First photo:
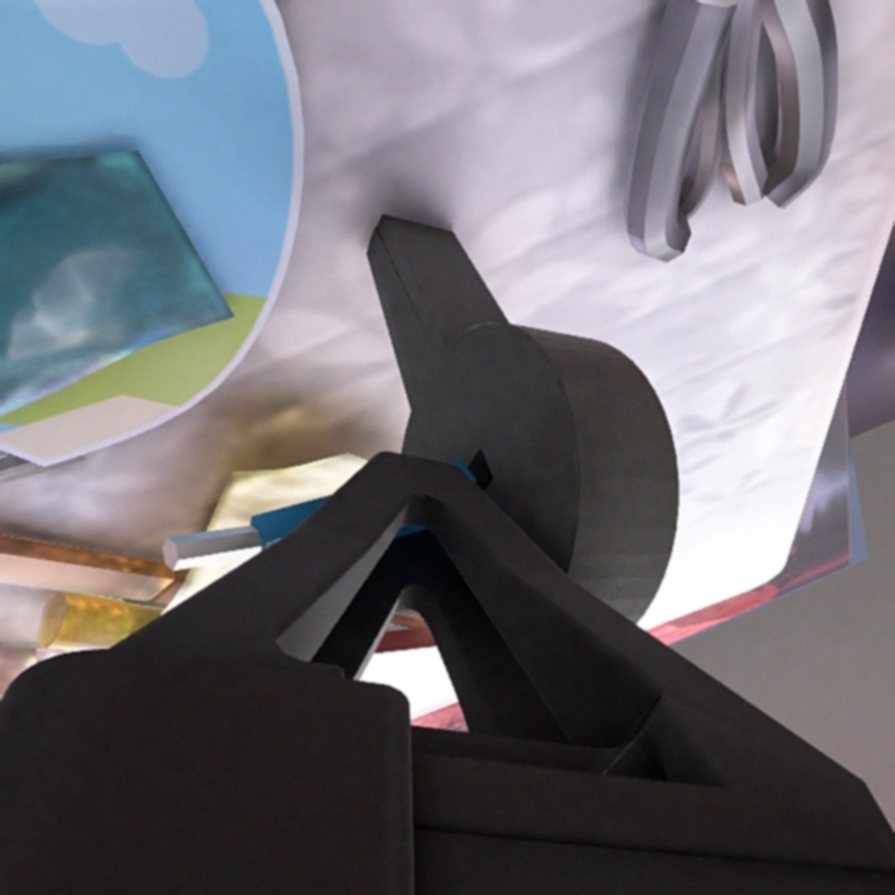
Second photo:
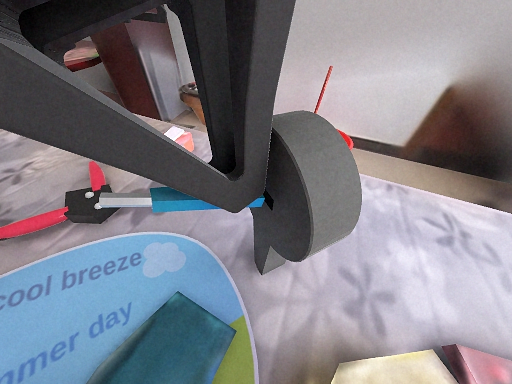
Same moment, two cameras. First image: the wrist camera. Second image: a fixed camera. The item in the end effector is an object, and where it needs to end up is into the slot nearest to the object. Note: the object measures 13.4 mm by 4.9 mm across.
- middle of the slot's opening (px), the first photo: [468, 490]
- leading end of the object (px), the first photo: [457, 493]
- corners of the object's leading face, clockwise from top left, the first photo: [467, 458], [482, 479], [448, 526], [435, 505]
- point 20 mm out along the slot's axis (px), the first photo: [367, 485]
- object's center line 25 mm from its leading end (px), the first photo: [341, 520]
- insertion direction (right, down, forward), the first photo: [0.87, 0.07, 0.49]
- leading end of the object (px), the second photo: [256, 191]
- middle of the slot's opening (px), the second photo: [263, 193]
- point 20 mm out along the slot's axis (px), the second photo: [220, 208]
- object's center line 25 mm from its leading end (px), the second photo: [197, 196]
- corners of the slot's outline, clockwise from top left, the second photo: [256, 176], [273, 200], [272, 211], [255, 188]
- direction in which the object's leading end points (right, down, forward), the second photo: [0.86, -0.06, 0.50]
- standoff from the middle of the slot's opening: 0.3 cm
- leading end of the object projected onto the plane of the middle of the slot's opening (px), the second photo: [263, 189]
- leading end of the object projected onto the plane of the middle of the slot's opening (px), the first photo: [473, 493]
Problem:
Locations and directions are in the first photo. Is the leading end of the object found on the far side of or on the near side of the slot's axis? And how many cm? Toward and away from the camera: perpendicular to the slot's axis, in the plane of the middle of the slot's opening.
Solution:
0.2 cm to the near side
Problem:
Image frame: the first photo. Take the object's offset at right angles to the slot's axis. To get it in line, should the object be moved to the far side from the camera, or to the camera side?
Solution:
To the far side from the camera, 2 mm.
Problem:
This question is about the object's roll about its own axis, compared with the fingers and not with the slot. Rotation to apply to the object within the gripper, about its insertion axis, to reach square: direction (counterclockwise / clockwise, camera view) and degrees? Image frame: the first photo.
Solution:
counterclockwise, 13.2°
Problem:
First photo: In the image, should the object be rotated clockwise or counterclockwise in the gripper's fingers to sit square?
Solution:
counterclockwise
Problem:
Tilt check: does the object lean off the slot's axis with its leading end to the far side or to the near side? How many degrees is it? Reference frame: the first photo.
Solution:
12.8° to the far side
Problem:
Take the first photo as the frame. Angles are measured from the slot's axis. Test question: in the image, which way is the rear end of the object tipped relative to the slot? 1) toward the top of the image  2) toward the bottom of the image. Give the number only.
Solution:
2
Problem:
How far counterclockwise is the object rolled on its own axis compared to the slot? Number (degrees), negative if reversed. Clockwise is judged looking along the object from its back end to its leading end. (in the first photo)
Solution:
0.9
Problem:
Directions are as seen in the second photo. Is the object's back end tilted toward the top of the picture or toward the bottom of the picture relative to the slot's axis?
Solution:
up
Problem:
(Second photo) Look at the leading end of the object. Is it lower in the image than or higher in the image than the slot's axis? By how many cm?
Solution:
0.2 cm higher
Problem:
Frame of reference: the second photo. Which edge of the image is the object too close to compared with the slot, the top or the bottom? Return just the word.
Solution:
top
